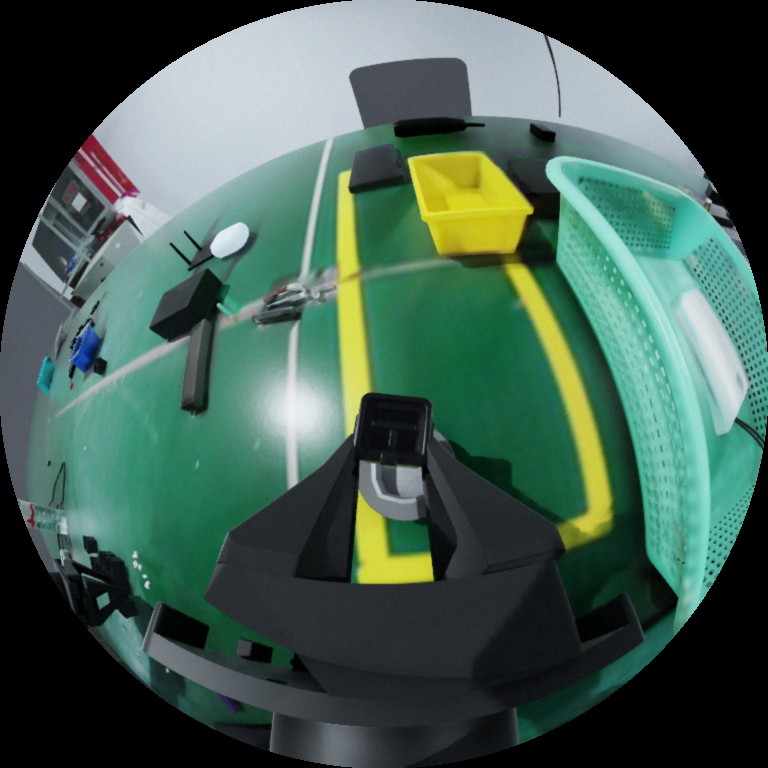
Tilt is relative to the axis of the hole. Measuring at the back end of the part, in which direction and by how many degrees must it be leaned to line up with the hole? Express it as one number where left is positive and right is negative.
+8°
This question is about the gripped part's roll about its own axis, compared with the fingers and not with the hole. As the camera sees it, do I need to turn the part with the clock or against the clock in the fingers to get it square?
against
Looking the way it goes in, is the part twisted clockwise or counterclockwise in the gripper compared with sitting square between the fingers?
It's twisted clockwise in the gripper.
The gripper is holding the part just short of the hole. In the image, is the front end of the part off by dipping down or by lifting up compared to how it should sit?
down
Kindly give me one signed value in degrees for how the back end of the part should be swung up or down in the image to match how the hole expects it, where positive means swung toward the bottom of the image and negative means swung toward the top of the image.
+3°
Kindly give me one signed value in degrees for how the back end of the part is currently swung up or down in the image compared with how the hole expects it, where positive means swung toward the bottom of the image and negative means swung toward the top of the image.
-3°
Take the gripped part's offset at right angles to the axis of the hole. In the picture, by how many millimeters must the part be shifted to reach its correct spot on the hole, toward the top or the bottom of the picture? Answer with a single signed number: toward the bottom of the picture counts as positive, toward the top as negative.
+14.1 mm
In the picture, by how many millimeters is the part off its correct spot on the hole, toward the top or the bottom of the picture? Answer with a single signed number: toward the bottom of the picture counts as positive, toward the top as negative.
-14.1 mm
